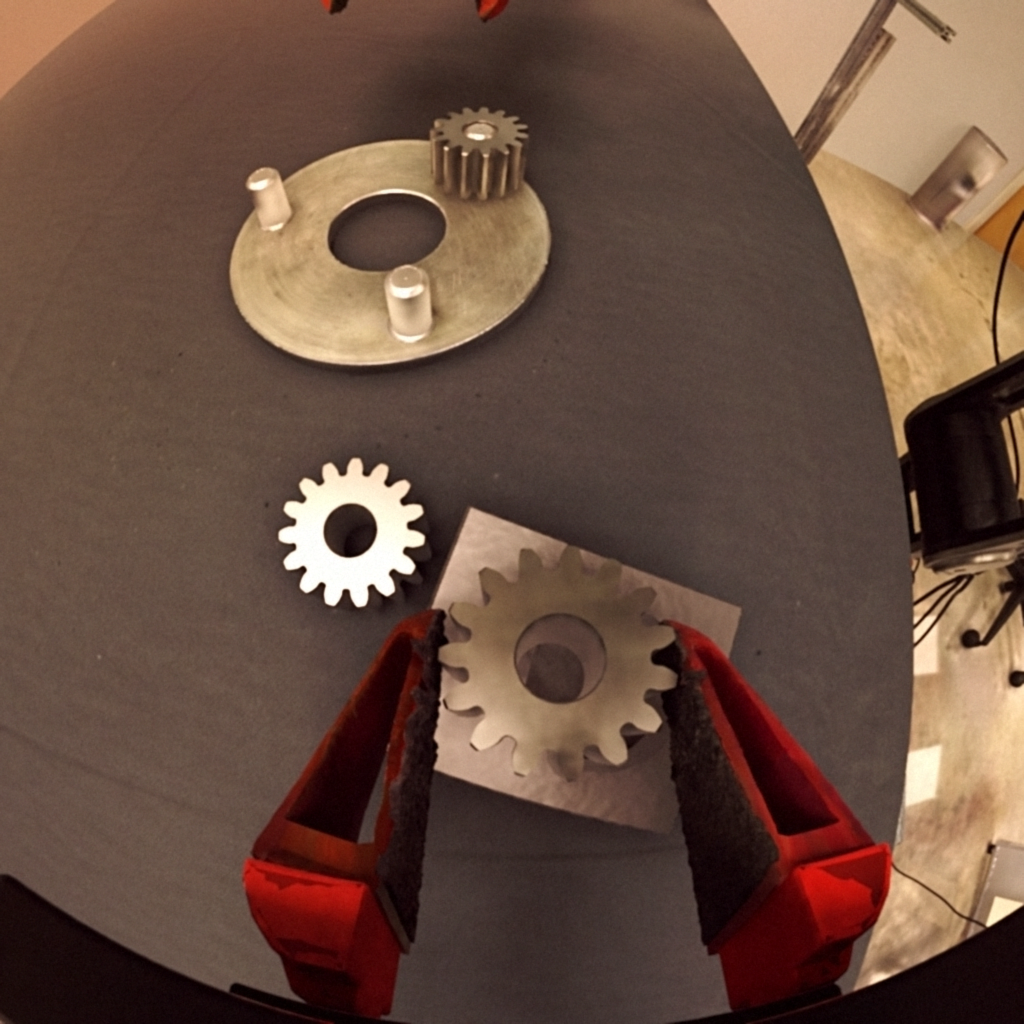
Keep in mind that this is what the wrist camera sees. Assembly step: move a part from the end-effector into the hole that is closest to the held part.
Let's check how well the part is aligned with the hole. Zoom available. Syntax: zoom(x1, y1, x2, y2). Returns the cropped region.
zoom(230, 410, 820, 1000)
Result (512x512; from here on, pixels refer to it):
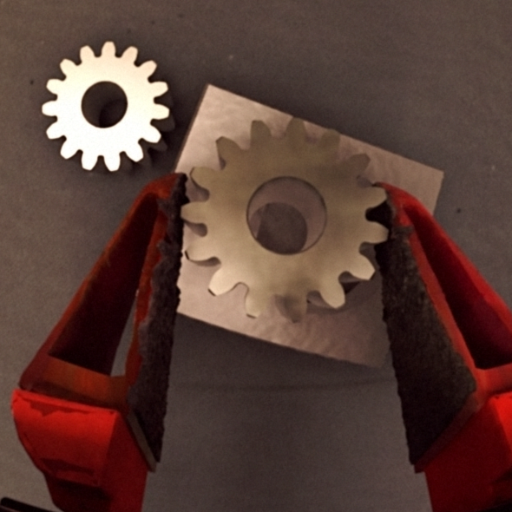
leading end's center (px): (277,231)
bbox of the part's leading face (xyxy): [192, 152, 358, 314]
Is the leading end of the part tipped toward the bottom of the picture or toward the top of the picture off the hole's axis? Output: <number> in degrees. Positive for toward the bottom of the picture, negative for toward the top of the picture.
11
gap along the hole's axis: 0.014 m
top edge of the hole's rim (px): (329,168)
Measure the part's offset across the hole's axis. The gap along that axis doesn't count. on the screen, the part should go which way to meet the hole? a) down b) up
a
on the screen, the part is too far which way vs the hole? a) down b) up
b
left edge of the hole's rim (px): (255,245)
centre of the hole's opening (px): (330,242)
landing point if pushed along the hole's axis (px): (269,228)
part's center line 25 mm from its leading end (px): (286,215)
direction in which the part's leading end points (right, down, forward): [-0.01, 0.44, 0.90]
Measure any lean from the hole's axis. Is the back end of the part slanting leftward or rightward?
It slants leftward.
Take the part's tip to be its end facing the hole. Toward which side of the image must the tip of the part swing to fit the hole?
Left
